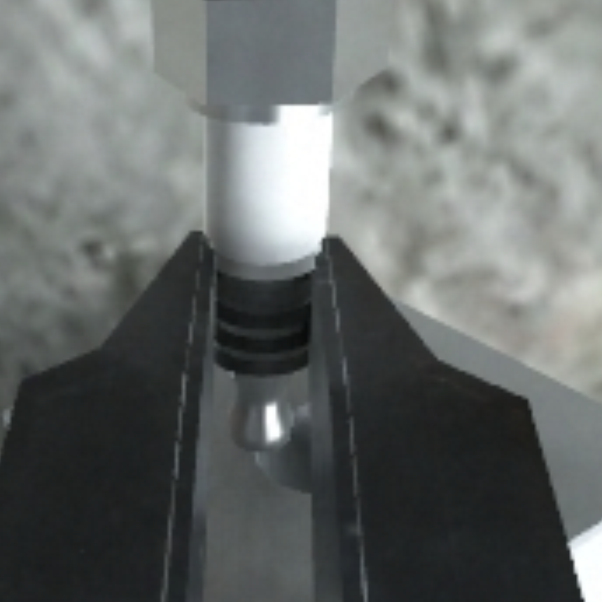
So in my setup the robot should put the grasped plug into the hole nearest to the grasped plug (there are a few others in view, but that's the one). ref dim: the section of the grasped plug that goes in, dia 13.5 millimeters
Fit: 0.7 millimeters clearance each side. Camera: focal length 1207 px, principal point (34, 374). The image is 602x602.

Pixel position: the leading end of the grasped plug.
(259, 435)
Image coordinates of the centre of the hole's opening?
(330, 445)
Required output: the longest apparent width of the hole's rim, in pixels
156
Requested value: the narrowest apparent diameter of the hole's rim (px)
94
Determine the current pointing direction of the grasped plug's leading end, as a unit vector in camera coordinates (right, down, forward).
[0.08, 0.84, 0.53]
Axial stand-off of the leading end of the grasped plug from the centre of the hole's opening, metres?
0.004 m
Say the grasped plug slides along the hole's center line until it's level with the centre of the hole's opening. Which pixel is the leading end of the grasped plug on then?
(264, 470)
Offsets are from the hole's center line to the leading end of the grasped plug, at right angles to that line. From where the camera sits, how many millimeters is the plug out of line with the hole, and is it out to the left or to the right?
7 mm, to the left
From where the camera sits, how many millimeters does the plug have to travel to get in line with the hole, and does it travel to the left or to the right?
7 mm, to the right
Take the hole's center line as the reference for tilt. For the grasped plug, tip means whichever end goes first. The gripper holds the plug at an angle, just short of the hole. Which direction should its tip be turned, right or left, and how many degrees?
Right, 7 degrees
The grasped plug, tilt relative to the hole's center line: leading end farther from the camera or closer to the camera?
closer
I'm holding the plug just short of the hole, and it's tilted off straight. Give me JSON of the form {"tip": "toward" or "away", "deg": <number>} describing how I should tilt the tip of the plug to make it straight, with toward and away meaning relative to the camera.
{"tip": "away", "deg": 2}
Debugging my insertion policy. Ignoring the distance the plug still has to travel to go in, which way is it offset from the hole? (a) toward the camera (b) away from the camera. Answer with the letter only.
a
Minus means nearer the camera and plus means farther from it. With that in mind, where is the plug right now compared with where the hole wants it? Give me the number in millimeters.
-3 mm
